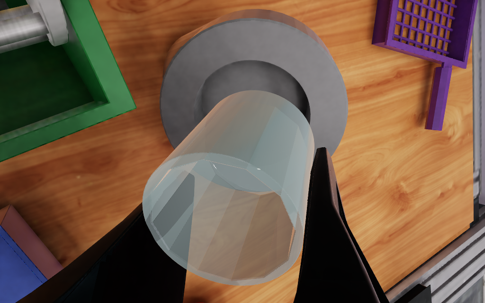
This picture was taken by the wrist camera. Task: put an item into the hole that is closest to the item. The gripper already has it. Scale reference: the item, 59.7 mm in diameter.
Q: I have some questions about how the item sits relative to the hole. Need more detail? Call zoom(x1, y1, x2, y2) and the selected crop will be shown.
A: zoom(150, 10, 430, 290)
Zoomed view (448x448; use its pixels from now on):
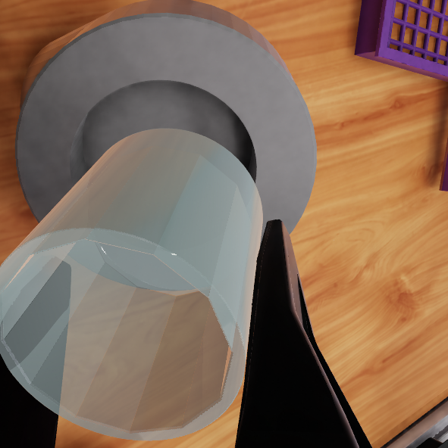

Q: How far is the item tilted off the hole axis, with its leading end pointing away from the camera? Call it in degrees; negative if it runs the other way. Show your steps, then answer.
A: If it were straight, the item would be seen about 30° from end-on
It's seen about 29° from end-on
Its tail end leans 30 - 29 = 1° toward the camera, so its leading end points away from the camera
=> 1

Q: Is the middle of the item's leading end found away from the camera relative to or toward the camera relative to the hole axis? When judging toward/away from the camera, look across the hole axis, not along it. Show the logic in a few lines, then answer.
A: Leading end at (170, 215), hole at (161, 173)
Gap along the axis ≈ 12.8 mm
Pushed straight in, it lands at (173, 197)
Its miss has a component of 22.0 px away from the camera
Scale that way ≈ 2.56 px/mm
Offset = 22.0 / 2.56 = 8.6 mm
=> away
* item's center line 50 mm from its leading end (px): (129, 304)
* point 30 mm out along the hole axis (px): (153, 216)
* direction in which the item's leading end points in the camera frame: [0.25, -0.46, 0.85]
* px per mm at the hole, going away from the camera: 2.6
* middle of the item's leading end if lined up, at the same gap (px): (158, 190)
